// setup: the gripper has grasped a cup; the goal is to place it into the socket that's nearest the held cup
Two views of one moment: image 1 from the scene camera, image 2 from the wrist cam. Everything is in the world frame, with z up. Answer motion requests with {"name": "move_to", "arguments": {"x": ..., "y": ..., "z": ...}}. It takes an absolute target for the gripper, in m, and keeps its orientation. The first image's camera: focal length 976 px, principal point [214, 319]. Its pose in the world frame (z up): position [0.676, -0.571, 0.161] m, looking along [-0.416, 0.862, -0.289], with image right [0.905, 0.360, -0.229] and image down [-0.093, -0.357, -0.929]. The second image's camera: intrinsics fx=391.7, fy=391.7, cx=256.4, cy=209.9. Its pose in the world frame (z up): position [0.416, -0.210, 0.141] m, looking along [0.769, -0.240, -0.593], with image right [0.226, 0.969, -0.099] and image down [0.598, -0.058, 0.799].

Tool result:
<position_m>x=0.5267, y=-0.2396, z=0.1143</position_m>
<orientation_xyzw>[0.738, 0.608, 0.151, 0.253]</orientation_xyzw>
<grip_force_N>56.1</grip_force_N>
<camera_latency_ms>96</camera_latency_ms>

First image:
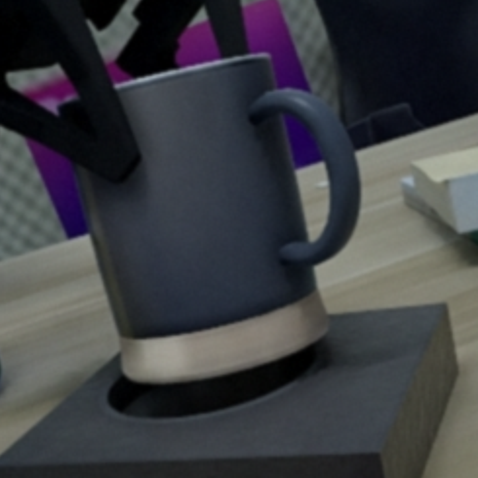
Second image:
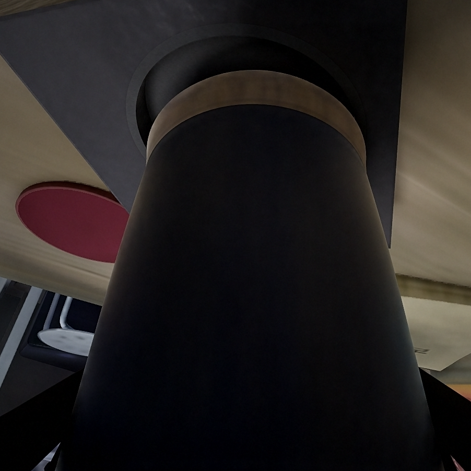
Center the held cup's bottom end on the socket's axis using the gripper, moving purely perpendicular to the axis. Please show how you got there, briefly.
Now at x=0.5267, y=-0.2396, z=0.1143
Move by x=-0.0072, y=-0.0035, z=0.0000
x: 0.5267 - 0.0072 = 0.5195
y: -0.2396 - 0.0035 = -0.2431
z: 0.1143 + 0.0000 = 0.1143
=> {"name": "move_to", "arguments": {"x": 0.5195, "y": -0.2431, "z": 0.1143}}
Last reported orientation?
[0.738, 0.608, 0.151, 0.253]
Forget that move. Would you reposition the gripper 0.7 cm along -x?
{"name": "move_to", "arguments": {"x": 0.5197, "y": -0.2396, "z": 0.1143}}
